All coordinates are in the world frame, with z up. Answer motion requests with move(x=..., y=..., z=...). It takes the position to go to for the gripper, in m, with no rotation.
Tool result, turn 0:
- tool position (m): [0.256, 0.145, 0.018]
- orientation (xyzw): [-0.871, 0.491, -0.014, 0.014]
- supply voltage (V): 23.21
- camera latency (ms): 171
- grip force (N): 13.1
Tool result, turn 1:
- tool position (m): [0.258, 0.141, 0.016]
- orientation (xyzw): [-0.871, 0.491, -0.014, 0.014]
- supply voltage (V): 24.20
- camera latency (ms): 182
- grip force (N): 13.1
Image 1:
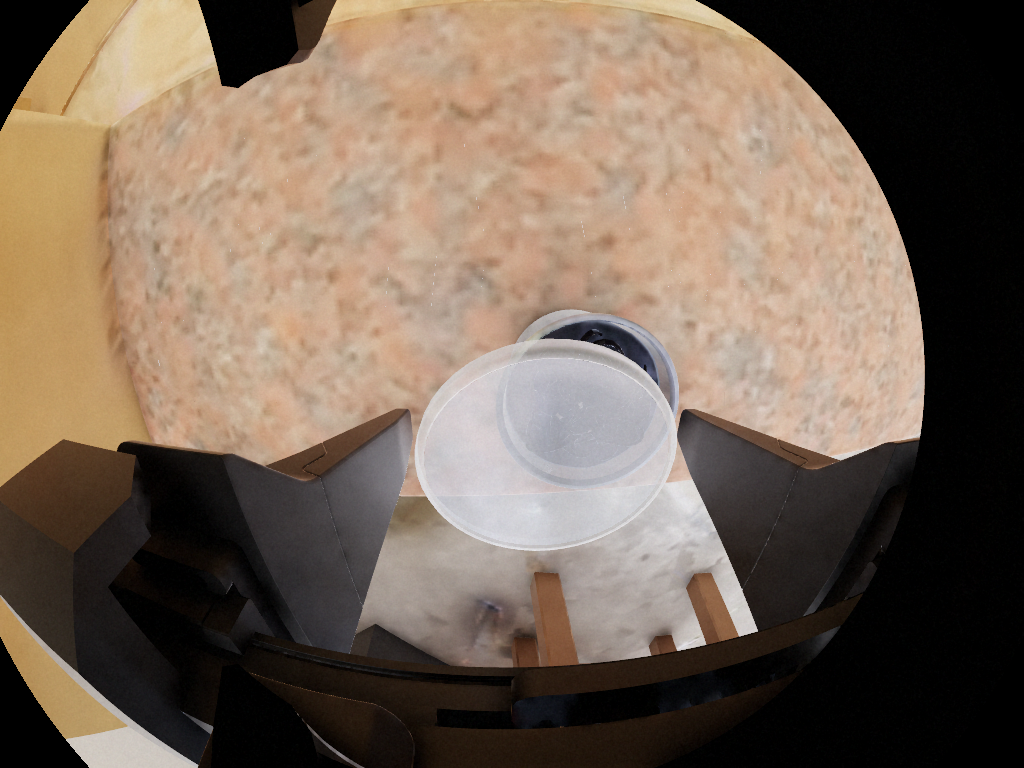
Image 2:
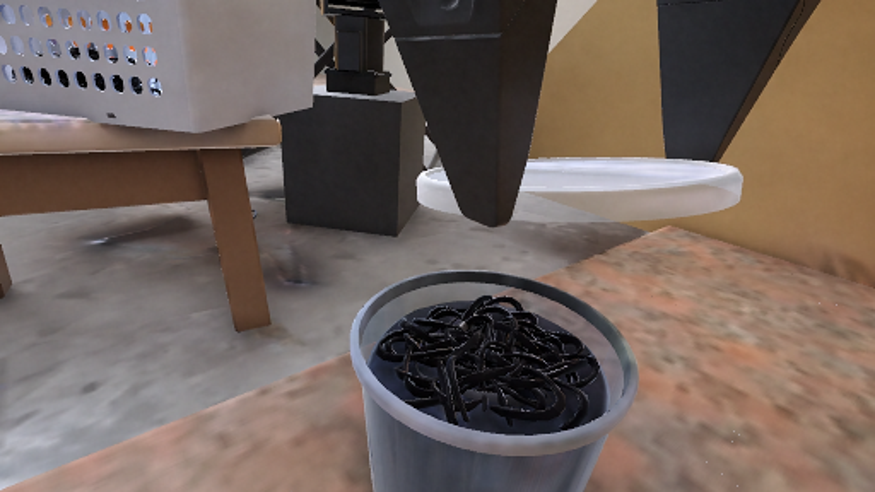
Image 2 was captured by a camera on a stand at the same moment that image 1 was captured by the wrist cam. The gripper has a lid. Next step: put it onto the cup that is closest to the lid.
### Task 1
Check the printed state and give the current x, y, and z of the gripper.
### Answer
[0.258, 0.141, 0.016]

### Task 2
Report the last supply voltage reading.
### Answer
24.20 V
